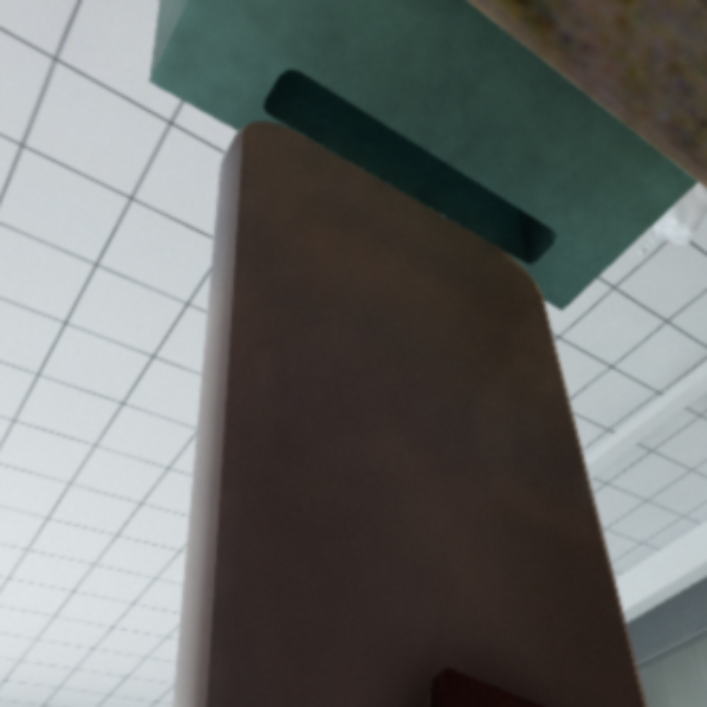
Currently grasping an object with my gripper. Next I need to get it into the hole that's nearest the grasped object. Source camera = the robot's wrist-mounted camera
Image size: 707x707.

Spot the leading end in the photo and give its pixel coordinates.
[394, 209]
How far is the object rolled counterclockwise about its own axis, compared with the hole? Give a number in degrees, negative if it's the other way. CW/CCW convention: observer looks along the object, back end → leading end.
1.4
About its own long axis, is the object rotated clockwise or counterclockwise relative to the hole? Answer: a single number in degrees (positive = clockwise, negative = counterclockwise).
-1.4
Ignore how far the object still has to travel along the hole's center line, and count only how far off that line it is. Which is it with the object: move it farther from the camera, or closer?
Move it farther from the camera, 3 mm.
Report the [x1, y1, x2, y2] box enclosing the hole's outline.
[259, 63, 561, 266]
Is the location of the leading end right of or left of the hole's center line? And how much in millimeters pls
8 mm left
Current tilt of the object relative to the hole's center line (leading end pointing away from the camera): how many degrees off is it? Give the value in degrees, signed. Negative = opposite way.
4.0
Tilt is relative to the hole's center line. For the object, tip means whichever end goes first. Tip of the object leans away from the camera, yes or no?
Yes
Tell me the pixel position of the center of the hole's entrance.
[425, 178]
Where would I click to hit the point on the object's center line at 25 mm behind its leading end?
[401, 276]
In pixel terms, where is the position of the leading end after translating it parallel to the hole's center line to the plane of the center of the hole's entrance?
[389, 171]
